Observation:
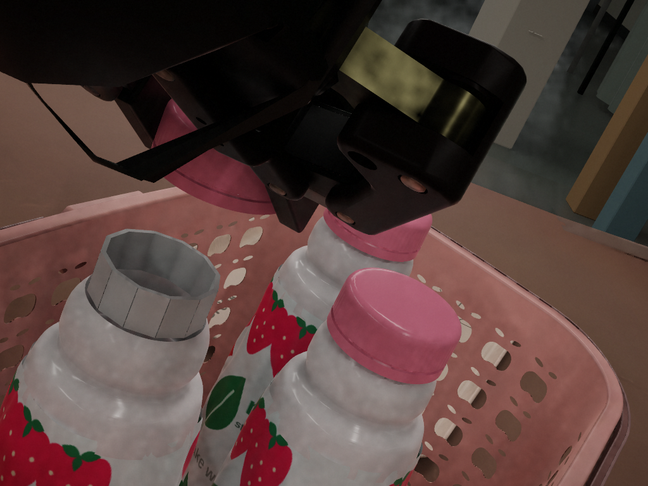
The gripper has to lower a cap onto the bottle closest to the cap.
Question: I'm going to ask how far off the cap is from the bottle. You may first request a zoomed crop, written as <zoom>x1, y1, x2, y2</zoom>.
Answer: <zoom>0, 60, 350, 410</zoom>
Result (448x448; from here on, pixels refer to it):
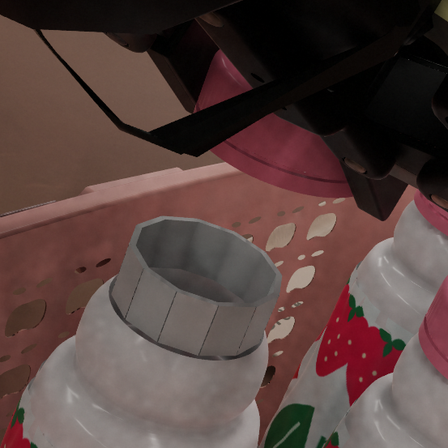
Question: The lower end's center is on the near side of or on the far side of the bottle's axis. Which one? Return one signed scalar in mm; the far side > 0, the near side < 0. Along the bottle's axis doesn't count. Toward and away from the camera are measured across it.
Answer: 6
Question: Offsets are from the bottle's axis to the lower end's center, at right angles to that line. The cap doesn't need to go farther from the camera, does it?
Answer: No, it doesn't.
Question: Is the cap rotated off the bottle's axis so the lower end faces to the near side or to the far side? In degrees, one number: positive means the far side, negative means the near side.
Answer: -1
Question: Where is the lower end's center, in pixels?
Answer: [283, 148]
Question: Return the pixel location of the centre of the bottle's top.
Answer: [207, 259]
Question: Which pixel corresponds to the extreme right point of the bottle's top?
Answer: [282, 287]
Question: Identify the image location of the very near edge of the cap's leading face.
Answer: [270, 184]
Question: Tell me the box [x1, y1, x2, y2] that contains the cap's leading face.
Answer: [191, 102, 371, 198]
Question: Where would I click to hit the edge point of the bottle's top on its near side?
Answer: [192, 297]
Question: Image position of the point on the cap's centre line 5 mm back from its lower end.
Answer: [290, 127]
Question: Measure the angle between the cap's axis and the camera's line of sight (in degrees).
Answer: 68
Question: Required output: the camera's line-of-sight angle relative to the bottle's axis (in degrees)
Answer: 61
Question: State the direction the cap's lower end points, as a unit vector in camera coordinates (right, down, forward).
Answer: [-0.37, 0.84, 0.39]
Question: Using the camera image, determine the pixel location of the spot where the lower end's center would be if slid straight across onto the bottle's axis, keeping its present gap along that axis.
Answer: [250, 147]
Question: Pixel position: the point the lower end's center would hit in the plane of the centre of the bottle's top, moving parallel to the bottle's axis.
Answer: [239, 258]
